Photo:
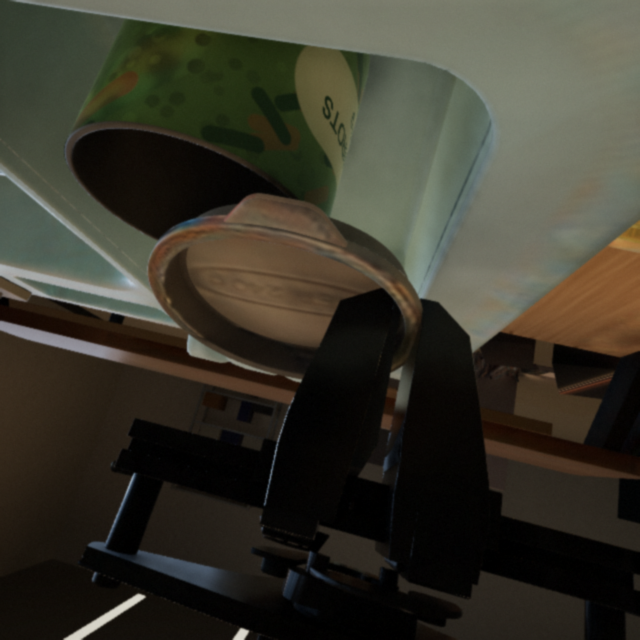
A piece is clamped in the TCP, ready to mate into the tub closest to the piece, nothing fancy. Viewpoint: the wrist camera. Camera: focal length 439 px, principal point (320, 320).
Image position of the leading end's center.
(292, 287)
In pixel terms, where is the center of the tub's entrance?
(200, 215)
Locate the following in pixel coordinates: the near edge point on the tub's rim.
(202, 146)
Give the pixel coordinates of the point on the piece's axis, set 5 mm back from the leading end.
(287, 303)
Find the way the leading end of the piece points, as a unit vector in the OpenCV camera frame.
[0.21, -0.83, 0.52]
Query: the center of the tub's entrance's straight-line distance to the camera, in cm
11.6 cm
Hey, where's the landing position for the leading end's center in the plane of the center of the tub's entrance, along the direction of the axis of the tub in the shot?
(304, 246)
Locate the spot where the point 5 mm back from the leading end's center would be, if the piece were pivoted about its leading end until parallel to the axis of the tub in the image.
(287, 306)
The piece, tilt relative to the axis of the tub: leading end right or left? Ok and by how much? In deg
right, 3.2°
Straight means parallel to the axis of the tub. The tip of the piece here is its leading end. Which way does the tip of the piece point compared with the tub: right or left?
Right
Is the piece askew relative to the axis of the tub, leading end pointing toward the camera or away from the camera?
away
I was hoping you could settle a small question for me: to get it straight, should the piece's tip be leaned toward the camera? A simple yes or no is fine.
Yes
